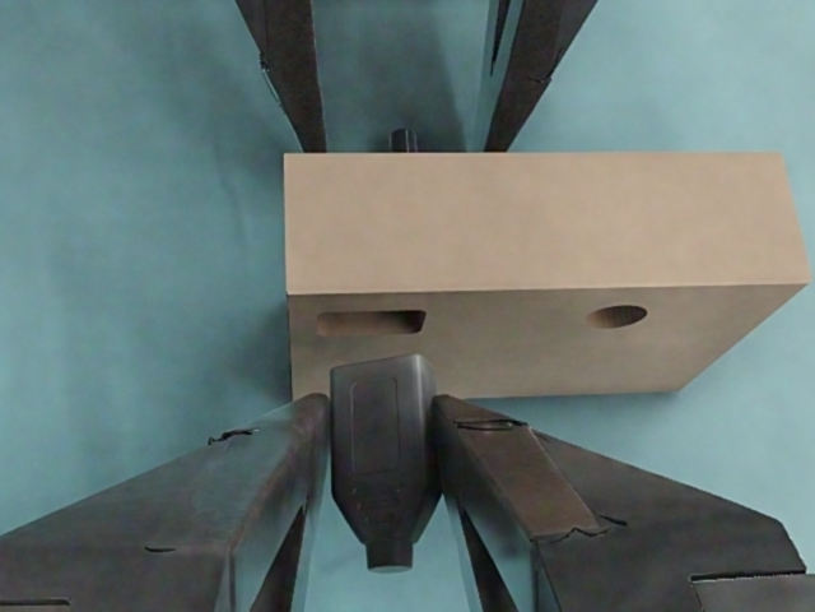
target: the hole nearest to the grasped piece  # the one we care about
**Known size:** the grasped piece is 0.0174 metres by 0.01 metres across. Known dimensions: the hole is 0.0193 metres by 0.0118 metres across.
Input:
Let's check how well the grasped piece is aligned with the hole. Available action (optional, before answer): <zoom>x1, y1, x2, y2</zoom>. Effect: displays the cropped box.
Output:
<zoom>230, 202, 640, 612</zoom>
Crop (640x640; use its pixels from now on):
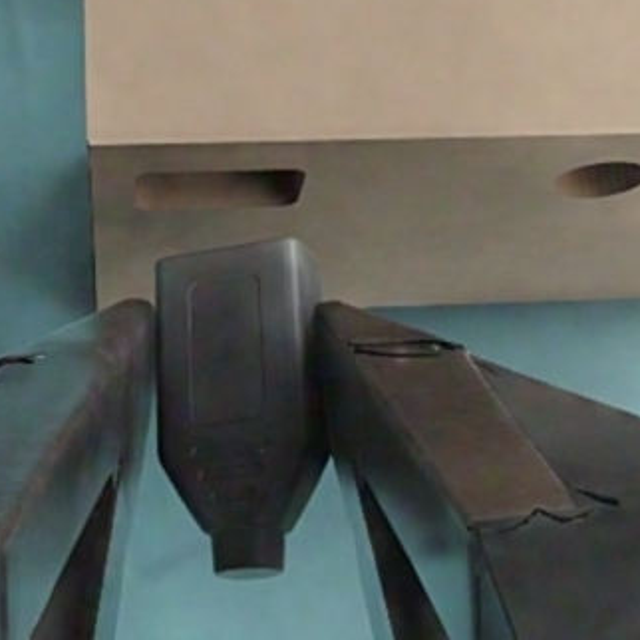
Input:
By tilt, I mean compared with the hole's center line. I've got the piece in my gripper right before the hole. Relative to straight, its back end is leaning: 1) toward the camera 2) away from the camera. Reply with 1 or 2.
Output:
1
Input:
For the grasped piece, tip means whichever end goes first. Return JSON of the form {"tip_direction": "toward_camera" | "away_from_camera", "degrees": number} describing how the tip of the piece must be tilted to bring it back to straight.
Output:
{"tip_direction": "toward_camera", "degrees": 3}
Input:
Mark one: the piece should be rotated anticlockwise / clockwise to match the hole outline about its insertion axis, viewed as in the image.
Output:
clockwise
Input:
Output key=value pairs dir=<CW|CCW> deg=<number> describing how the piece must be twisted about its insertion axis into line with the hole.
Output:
dir=CW deg=25
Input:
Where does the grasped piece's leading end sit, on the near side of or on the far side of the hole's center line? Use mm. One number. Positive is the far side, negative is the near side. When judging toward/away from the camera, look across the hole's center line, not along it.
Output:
0.5
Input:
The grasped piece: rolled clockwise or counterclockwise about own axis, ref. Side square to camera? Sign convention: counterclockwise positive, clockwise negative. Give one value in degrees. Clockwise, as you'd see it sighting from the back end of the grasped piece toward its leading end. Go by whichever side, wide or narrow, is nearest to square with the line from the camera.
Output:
20
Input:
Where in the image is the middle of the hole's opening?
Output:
(218, 190)
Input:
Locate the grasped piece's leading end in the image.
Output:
(237, 257)
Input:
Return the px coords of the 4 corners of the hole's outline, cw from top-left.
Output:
(135, 172), (307, 168), (296, 206), (134, 210)
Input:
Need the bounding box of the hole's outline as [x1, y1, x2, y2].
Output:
[134, 168, 307, 210]
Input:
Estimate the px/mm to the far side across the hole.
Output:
3.1
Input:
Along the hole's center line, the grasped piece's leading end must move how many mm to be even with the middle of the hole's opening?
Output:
8.2 mm
